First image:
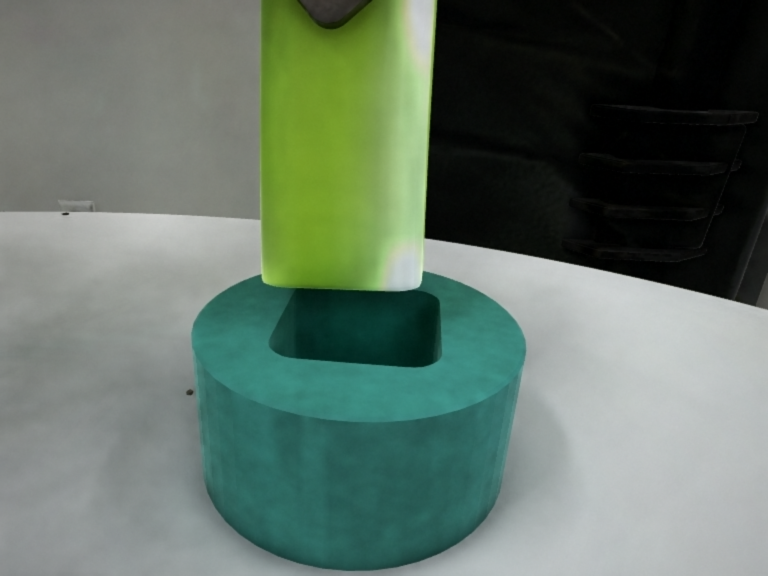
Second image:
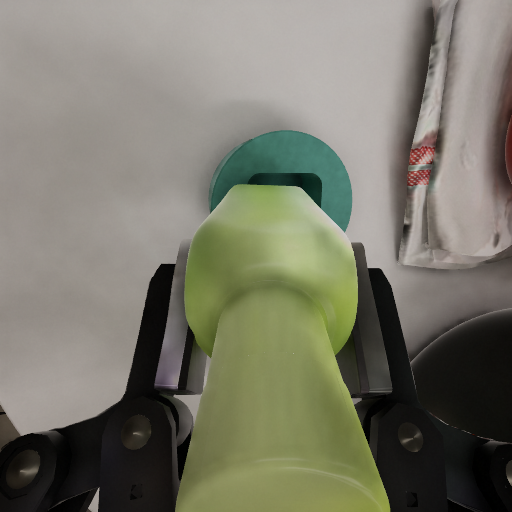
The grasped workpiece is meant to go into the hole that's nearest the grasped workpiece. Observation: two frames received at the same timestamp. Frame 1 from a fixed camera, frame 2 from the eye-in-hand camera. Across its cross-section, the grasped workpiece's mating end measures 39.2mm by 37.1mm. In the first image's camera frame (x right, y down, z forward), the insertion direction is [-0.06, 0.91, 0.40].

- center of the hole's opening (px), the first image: x=361, y=319
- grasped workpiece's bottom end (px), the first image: x=349, y=274
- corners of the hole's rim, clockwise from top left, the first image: x=299, y=280, x=438, y=291, x=444, y=371, x=260, y=355
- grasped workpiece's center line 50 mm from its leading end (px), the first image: x=351, y=64
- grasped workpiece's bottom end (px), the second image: x=266, y=222
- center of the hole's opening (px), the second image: x=285, y=210
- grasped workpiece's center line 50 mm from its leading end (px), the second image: x=269, y=261
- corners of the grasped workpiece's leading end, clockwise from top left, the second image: x=226, y=183, x=309, y=185, x=302, y=257, x=227, y=255
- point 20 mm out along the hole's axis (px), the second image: x=297, y=217
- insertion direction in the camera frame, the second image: [-0.19, -0.32, 0.93]
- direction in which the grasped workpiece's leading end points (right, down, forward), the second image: [0.02, -0.37, 0.93]
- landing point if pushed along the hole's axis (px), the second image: x=263, y=219
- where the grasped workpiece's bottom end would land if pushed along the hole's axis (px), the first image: x=348, y=298
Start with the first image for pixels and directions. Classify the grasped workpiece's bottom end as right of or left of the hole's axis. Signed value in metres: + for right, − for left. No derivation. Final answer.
-0.0035
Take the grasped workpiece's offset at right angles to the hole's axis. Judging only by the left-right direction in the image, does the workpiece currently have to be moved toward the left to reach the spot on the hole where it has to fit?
No
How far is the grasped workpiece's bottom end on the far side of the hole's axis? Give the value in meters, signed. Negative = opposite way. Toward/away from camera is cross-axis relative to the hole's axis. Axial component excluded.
0.0118
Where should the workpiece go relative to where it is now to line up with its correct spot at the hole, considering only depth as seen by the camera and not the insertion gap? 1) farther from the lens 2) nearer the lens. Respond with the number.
2
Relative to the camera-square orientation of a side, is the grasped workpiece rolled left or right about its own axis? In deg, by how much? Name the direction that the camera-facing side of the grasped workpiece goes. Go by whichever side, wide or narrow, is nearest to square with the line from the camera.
left, 8 degrees
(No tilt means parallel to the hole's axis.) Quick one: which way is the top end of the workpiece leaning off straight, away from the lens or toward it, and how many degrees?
Away from the lens, 12°
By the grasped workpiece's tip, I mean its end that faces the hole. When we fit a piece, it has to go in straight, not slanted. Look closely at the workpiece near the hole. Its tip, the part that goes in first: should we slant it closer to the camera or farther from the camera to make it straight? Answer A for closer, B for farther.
B
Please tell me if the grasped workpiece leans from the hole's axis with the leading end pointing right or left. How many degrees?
right, 2 degrees
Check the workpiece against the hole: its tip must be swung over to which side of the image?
Left
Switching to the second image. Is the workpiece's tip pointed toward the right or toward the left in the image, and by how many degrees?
Toward the right, 12°
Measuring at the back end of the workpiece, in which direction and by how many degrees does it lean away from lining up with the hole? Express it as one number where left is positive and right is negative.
+12°
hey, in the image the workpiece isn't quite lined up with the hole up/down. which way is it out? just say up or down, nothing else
down
